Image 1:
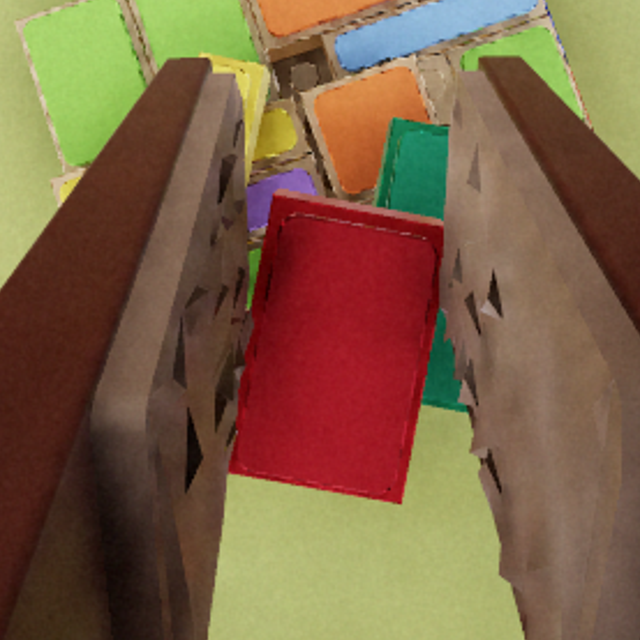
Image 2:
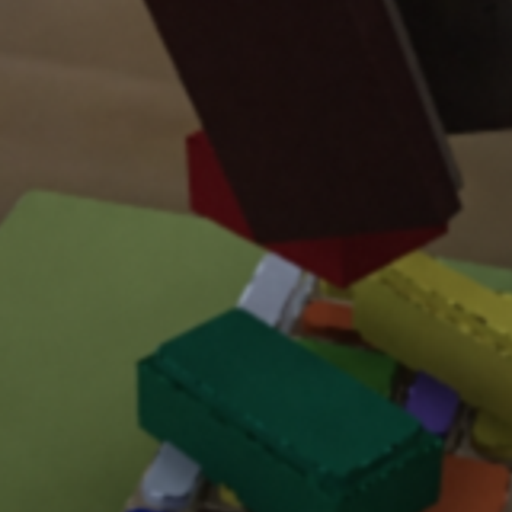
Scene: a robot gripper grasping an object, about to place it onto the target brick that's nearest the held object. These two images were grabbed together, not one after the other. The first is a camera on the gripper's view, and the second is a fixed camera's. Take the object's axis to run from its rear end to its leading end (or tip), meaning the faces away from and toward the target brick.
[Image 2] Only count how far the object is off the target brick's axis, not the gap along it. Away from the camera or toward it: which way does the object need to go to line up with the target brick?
toward
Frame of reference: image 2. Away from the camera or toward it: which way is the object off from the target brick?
away
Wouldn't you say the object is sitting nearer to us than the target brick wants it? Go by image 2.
No
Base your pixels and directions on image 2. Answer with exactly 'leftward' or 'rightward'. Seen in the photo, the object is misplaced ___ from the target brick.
rightward
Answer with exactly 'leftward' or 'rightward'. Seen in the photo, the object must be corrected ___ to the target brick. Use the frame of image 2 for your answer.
leftward
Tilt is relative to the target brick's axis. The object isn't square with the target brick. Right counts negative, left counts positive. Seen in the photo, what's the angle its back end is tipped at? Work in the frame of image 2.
2.8°
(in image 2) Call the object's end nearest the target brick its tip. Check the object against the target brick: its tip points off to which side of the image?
Right
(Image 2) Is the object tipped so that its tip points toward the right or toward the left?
Its tip points toward the right.
